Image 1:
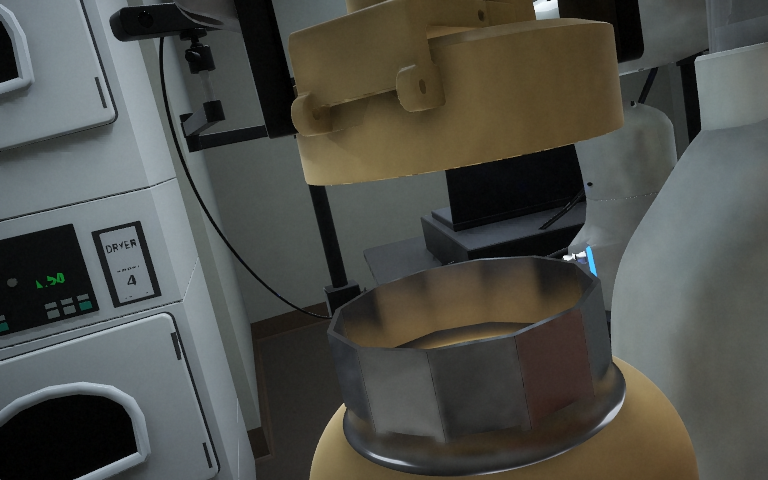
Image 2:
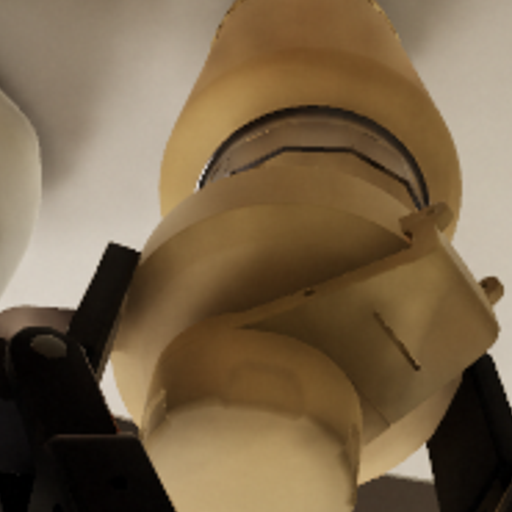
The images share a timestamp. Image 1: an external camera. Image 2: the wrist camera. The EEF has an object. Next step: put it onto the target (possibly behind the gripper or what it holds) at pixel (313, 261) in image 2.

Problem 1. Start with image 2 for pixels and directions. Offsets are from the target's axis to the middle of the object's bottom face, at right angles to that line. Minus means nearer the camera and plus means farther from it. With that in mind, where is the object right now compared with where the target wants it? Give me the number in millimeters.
-3.7 mm

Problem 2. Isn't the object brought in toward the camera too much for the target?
Yes

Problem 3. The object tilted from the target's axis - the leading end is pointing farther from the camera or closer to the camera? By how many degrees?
0.7 degrees farther

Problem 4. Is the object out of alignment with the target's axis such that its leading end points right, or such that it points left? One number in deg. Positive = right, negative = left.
1.4

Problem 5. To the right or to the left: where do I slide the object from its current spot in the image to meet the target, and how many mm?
To the right, 5.4 mm

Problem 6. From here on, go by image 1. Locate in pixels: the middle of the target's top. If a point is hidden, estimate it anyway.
(457, 295)

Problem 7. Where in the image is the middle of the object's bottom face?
(459, 153)

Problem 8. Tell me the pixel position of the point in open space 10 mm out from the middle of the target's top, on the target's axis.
(449, 254)

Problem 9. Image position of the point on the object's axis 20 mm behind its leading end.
(444, 61)

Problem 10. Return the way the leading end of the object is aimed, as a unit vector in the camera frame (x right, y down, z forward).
[0.19, 0.96, 0.19]

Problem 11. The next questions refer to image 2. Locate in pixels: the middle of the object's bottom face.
(290, 315)

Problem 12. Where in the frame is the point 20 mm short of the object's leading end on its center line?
(286, 367)

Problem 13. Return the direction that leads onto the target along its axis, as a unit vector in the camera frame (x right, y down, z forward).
[0.04, -0.29, 0.95]

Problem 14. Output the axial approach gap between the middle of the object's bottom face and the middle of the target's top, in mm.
32.4

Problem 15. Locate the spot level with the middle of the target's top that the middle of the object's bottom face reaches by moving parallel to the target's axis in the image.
(291, 249)

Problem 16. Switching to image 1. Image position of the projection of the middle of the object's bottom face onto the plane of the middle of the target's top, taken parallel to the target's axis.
(485, 290)
